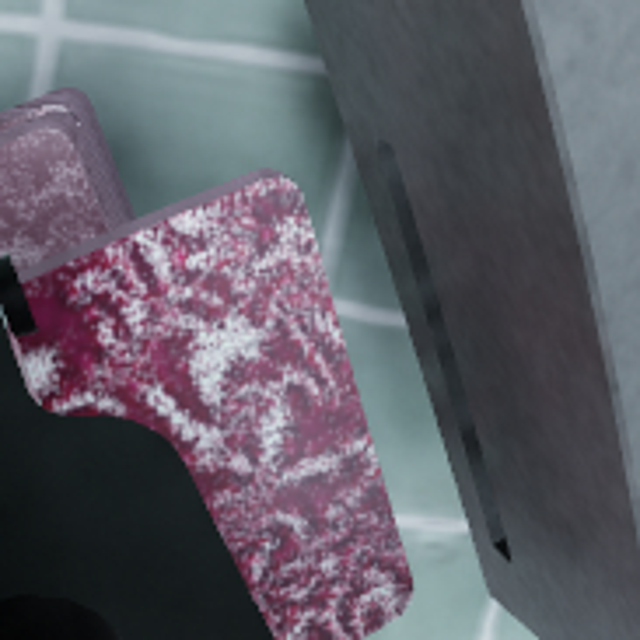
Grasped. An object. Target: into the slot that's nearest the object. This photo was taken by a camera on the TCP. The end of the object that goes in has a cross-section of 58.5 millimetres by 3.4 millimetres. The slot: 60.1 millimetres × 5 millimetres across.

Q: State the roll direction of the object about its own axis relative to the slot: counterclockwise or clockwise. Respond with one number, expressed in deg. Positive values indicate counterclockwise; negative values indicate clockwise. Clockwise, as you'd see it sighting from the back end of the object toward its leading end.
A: 3
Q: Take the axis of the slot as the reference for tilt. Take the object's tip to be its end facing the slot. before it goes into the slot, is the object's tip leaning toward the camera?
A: no
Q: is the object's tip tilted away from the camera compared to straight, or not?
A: yes
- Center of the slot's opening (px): (449, 368)
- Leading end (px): (359, 398)
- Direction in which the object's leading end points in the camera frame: [0.78, -0.46, 0.42]
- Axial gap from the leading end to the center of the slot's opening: 12.2 mm
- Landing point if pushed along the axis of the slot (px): (446, 352)
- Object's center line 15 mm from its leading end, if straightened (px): (246, 458)
